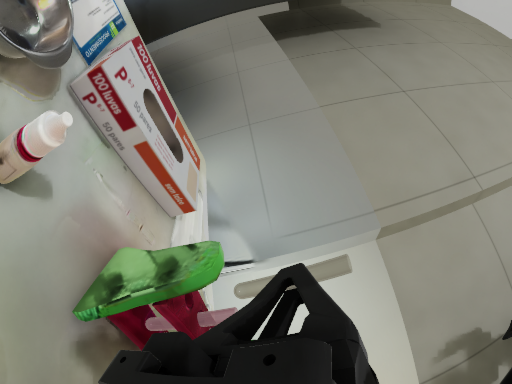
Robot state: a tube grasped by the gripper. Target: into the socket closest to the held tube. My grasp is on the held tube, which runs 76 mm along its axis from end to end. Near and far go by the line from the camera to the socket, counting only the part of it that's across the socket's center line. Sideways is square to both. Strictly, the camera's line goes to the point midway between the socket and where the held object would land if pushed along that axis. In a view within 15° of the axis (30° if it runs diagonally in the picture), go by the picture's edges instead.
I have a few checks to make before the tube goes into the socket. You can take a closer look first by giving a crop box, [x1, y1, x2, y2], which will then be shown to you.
[160, 240, 300, 380]
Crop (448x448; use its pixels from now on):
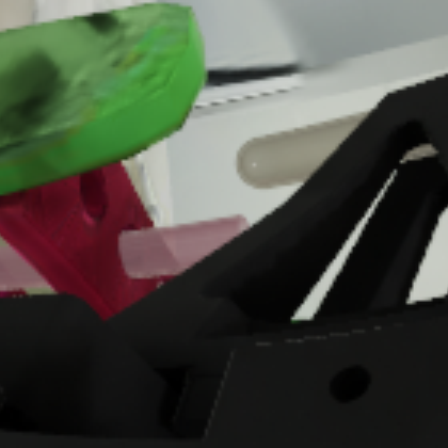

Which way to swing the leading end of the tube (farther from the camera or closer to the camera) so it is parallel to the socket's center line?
Closer

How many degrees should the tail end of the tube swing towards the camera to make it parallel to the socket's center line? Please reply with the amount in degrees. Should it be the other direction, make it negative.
-19
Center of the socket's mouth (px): [94, 188]
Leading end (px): [240, 167]

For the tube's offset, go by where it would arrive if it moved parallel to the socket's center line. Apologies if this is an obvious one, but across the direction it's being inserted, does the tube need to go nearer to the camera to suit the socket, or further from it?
nearer

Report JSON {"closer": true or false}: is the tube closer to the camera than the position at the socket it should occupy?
{"closer": false}
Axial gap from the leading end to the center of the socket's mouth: 31 mm
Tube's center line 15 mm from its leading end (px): [302, 154]
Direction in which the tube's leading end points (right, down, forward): [-0.85, 0.36, 0.39]
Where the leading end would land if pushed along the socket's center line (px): [103, 188]
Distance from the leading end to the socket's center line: 5 mm
